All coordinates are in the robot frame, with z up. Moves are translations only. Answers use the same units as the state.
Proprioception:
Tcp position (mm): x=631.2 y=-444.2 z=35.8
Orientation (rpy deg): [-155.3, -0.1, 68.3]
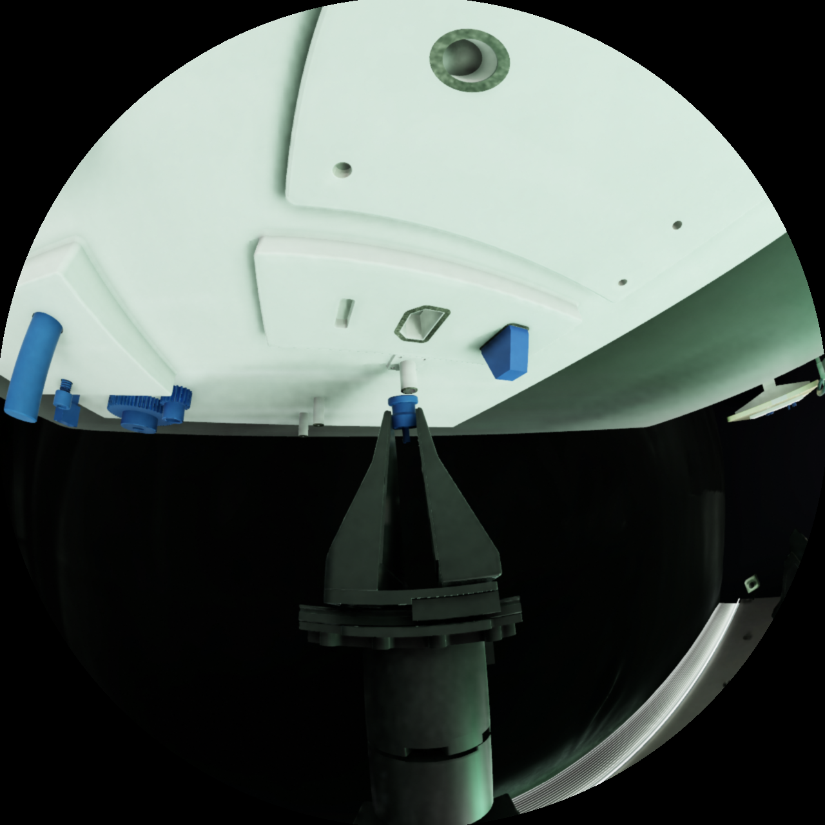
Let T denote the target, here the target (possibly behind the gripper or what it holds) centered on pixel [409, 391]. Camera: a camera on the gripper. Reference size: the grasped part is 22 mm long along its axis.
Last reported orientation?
[-155.3, -0.1, 68.3]
